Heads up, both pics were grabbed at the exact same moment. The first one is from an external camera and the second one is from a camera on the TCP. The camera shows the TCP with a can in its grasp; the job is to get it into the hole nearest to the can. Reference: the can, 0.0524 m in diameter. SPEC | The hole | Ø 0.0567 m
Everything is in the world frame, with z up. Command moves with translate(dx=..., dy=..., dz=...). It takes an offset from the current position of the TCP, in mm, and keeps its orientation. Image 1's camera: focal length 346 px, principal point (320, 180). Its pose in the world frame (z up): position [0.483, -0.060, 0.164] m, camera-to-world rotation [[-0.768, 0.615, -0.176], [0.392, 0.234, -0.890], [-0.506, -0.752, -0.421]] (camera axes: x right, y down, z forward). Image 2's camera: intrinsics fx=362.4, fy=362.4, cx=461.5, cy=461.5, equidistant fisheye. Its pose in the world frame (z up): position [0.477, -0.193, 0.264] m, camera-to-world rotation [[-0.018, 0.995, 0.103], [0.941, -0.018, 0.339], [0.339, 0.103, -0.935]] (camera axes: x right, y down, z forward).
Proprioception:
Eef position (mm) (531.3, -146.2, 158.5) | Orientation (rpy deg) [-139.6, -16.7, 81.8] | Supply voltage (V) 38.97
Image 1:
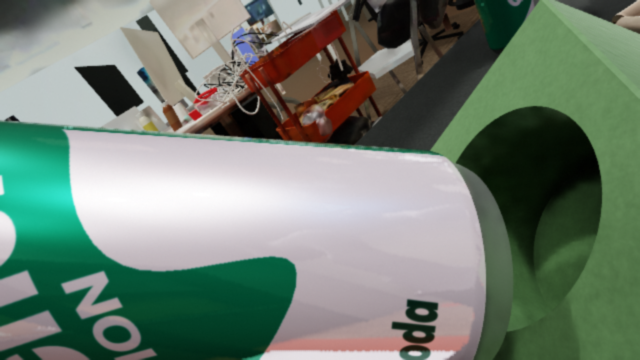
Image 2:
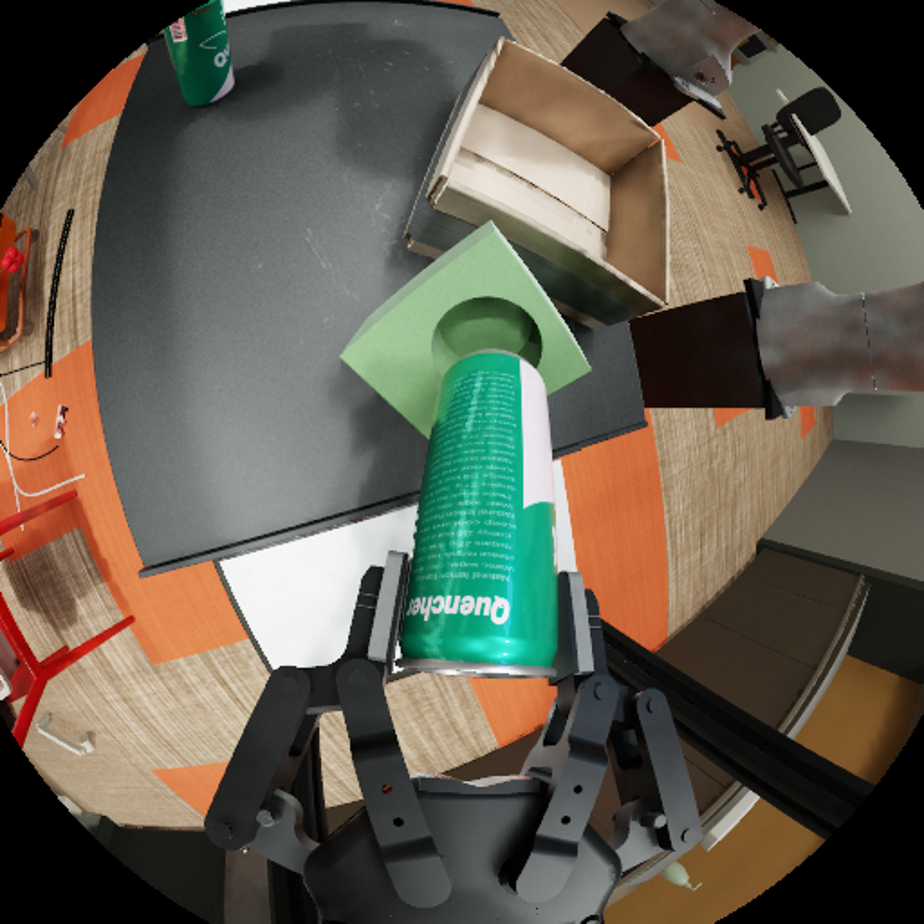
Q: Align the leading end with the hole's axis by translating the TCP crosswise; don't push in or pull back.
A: translate(dx=-11.5, dy=-6.2, dz=6.9)
